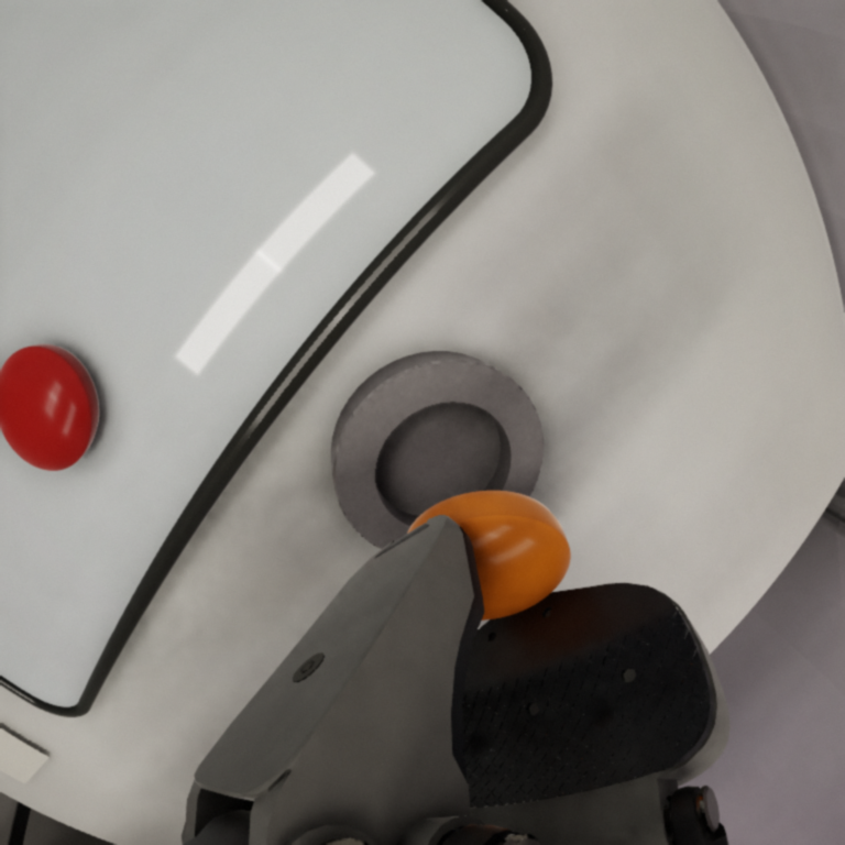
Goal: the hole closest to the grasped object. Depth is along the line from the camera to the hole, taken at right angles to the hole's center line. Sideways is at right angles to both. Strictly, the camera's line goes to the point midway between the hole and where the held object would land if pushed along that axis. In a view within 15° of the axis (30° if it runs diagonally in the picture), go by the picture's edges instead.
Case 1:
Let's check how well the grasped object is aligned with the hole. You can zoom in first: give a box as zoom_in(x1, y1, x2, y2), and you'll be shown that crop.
zoom_in(290, 320, 600, 630)
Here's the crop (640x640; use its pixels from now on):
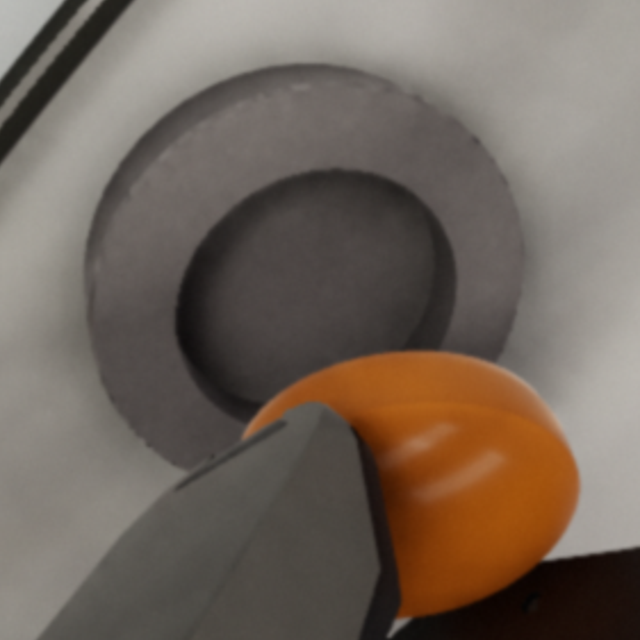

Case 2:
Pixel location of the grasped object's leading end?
(397, 465)

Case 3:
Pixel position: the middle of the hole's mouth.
(322, 310)

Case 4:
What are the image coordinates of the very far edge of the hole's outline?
(384, 406)

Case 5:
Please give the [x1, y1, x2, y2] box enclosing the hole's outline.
[176, 169, 456, 433]

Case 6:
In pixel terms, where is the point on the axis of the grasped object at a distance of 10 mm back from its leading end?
(409, 558)

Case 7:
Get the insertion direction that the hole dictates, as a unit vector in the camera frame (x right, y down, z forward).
[-0.25, -0.34, 0.91]

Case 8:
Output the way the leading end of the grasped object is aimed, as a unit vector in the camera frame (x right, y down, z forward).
[-0.01, -0.57, 0.82]

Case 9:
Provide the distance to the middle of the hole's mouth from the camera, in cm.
10.3 cm

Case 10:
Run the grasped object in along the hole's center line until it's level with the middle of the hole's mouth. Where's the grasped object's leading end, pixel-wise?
(307, 323)

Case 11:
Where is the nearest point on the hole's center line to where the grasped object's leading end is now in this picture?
(416, 448)

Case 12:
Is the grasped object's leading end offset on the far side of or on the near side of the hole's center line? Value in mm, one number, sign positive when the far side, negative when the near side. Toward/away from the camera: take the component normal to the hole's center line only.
0.4

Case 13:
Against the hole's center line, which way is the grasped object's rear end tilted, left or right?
Left

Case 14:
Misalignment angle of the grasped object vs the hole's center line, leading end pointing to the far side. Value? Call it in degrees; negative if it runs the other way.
-6
